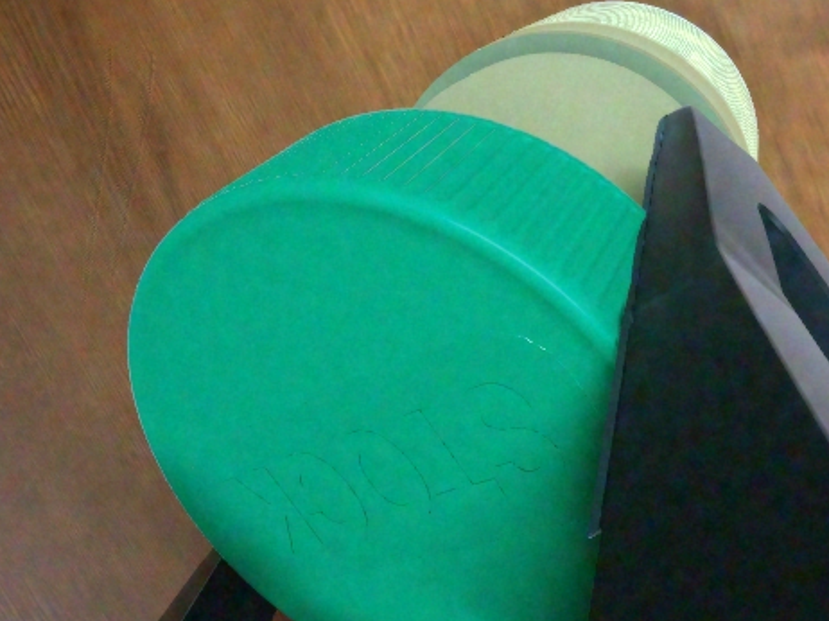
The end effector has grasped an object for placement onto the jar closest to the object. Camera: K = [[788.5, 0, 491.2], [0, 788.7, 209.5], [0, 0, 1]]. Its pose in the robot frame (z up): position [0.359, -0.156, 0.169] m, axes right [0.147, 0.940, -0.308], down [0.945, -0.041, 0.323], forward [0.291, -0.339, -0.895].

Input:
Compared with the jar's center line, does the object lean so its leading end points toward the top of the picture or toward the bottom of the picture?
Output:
Up
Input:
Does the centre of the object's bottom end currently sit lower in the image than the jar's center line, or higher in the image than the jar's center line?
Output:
Lower
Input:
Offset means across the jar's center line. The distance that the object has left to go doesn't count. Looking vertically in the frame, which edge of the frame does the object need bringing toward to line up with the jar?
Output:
The top edge
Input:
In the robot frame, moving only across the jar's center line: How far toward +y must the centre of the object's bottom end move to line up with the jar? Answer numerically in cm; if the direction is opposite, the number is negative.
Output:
0.19
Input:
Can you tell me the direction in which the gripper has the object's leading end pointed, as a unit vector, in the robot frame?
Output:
[-0.08, 0.08, -0.99]
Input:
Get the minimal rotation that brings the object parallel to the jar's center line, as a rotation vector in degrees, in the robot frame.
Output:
[-5, -5, 0]
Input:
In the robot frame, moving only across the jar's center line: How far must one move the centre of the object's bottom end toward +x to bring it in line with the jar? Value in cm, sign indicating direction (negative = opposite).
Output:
-0.22
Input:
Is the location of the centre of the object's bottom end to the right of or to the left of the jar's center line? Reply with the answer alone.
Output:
Left
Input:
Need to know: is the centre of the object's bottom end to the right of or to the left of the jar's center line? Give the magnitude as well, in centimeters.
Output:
0.15 cm left
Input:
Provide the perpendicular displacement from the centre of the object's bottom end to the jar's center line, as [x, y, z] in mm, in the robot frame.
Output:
[-2.2, 1.9, 0.0]
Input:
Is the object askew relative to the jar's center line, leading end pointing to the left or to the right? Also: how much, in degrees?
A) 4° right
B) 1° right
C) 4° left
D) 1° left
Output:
A
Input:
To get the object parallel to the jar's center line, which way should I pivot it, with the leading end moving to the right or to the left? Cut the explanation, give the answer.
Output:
Left
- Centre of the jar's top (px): (542, 243)
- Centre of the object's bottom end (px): (455, 368)
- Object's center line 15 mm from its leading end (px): (399, 447)
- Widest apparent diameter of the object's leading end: 552 px
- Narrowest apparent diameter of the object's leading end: 411 px
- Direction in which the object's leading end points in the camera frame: [0.37, -0.40, 0.84]
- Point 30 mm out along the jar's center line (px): (485, 325)
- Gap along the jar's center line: 3.73 cm
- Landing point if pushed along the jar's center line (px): (533, 255)
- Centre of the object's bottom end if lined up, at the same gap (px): (466, 352)
